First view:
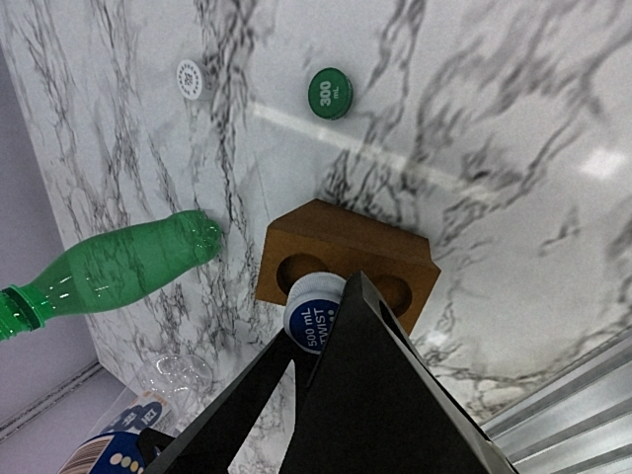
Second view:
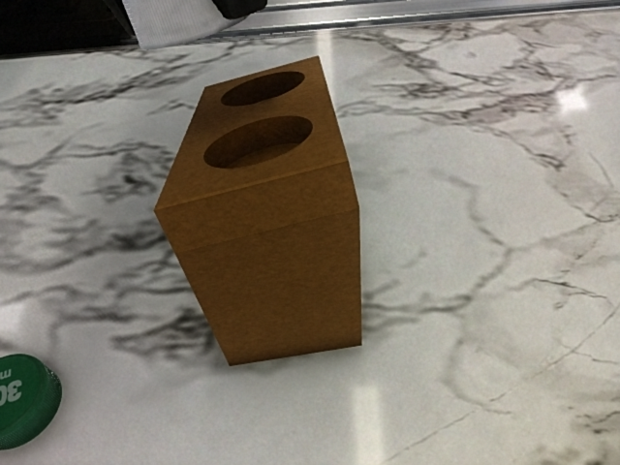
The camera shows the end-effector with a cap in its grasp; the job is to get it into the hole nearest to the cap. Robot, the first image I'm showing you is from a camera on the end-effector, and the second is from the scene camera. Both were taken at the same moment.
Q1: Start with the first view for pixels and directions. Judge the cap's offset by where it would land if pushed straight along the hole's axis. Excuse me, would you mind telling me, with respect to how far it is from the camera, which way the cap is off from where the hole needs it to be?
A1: Too near the camera

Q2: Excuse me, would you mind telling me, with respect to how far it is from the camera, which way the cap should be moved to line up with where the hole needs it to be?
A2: Farther from the camera

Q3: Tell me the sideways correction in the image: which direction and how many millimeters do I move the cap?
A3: Left, 11.6 mm

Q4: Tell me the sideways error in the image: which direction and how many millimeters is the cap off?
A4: Right, 11.6 mm

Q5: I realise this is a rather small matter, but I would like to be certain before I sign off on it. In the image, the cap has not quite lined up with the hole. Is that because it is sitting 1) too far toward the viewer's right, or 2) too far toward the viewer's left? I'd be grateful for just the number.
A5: 1
